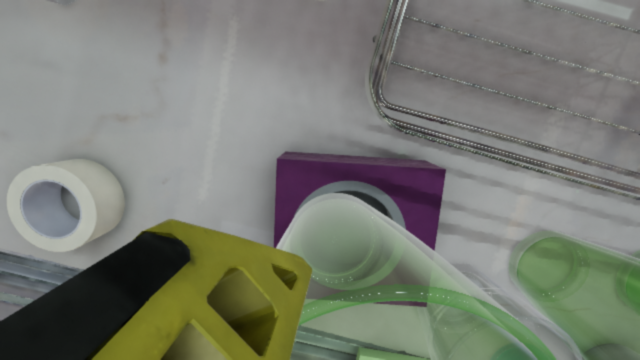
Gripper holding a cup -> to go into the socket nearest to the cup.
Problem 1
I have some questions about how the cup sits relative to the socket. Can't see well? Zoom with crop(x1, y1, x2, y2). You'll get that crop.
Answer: crop(190, 80, 470, 360)
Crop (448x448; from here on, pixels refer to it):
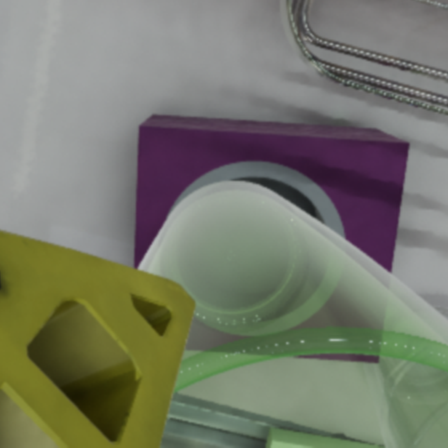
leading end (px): x=232, y=252
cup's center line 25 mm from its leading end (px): x=238, y=277
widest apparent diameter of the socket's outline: 154 px
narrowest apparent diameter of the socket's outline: 144 px
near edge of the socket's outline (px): x=243, y=177
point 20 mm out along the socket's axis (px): x=255, y=270
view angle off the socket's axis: 22 degrees
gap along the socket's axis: 0.0148 m
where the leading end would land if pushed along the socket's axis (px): x=231, y=239

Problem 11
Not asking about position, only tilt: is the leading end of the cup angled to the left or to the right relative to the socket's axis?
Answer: left

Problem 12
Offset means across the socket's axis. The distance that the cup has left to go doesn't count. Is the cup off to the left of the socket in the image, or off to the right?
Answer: It's off to the left.

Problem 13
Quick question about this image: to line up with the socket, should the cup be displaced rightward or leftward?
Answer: It should be displaced rightward.

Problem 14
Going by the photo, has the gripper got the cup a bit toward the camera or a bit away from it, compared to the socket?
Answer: A bit toward the camera, 6.5 mm.

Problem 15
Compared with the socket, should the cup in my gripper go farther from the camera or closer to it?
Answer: It should go farther from the camera.
